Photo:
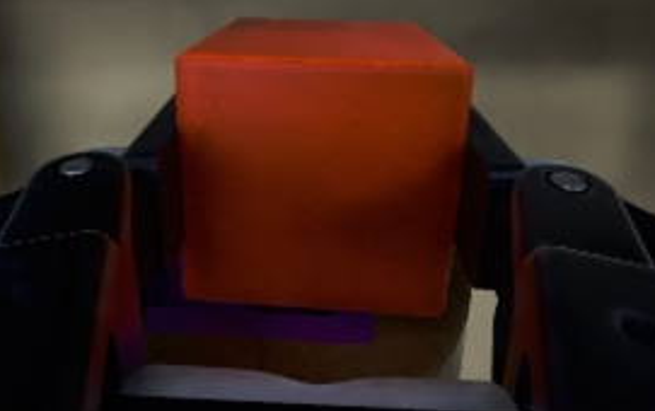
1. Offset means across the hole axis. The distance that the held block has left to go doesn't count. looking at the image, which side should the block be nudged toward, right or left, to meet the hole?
left
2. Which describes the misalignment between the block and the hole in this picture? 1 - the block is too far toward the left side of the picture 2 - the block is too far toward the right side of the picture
2
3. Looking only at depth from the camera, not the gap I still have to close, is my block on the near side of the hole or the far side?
It's on the near side.
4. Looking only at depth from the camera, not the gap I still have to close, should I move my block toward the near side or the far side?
Toward the far side.
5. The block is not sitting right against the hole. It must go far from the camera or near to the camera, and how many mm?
Far from the camera, by 5 mm.
